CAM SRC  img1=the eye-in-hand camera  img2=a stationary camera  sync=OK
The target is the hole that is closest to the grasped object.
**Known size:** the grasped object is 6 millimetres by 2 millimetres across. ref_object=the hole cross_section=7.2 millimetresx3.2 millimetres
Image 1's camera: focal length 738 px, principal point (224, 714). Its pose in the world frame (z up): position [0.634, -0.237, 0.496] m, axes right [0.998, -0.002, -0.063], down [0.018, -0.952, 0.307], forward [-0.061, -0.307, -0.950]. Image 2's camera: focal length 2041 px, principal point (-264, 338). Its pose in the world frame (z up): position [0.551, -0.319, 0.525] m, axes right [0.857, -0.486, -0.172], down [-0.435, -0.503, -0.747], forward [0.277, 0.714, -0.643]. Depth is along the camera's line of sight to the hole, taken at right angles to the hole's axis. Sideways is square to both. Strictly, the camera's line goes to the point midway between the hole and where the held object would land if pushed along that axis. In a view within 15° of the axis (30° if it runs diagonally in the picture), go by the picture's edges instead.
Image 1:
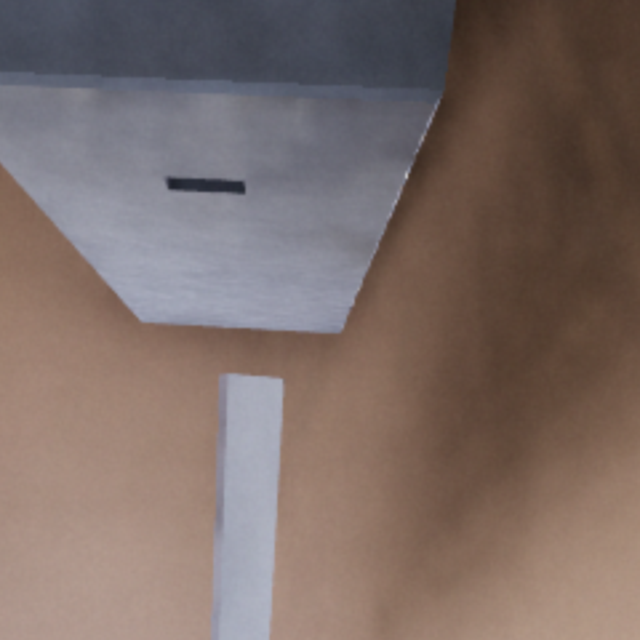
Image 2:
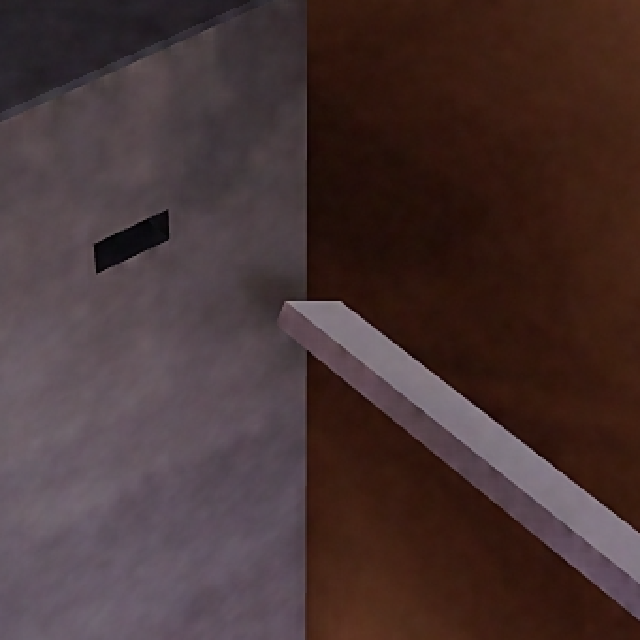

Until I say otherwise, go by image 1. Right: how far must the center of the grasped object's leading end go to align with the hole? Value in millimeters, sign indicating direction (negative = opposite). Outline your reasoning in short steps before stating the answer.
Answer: Leading end at (251, 377), hole at (205, 185)
Gap along the axis ≈ 15.6 mm
Pushed straight in, it lands at (264, 187)
Its miss has a component of 59.4 px right
Scale that way ≈ 11.13 px/mm
Offset = 59.4 / 11.13 = 5.3 mm
Final answer: -5.3
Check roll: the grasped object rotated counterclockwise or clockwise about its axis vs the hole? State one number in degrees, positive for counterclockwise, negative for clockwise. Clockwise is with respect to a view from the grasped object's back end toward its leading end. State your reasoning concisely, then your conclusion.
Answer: Across its leading end, its midline runs from (223, 374) to (279, 379)
Matched to the hole, that would run from (220, 376) to (283, 377)
So it's rolled about 29° clockwise
Final answer: -29
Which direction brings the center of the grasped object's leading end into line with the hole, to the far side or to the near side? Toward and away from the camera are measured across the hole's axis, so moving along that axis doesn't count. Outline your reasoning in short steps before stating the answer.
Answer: Image 1: leading end at (251, 377), hole at (205, 185)
Image 2: leading end at (307, 312), hole at (132, 241)
Let g be the gap along the axis, d the offset away from image 1's camera, and s the offset to the right in image 1
s ≈ 5.3 mm
In image 1 it looks 14.6 mm out along the axis: 0.95 g + 0.3 d - 0.01 s = 14.6
In image 2 it looks -4.6 mm across the axis (down is positive): 0.61 d - 0.79 s = -4.6
Solving: g = 15.6 mm, d = -0.7 mm
Final answer: Far side
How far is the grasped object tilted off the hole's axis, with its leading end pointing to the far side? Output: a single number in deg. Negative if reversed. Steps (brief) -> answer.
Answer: Leading end at (251, 377)
20 mm back along its center line: (242, 585)
If it were straight, that would be at (237, 585)
The difference has a component of 0.4 px to the far side
At about 1.41 px/mm, that's 0.4 / 1.41 = 0.3 mm
Its back end leans asin(0.3 / 20) = 1° that way, so its leading end points to the near side
Final answer: -1
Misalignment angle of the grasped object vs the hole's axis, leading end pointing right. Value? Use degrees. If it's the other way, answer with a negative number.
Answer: -2
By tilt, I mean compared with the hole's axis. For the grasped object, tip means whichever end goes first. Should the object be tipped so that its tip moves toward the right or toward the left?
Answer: Its tip should move toward the right.
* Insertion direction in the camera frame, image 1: [0.06, -0.95, -0.31]
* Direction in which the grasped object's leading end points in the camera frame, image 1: [0.04, -0.95, -0.32]
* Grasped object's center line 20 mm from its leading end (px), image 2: (497, 462)
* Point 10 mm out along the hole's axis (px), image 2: (205, 305)
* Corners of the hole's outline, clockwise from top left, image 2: (93, 244), (168, 208), (169, 239), (96, 274)
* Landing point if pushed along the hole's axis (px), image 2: (187, 213)
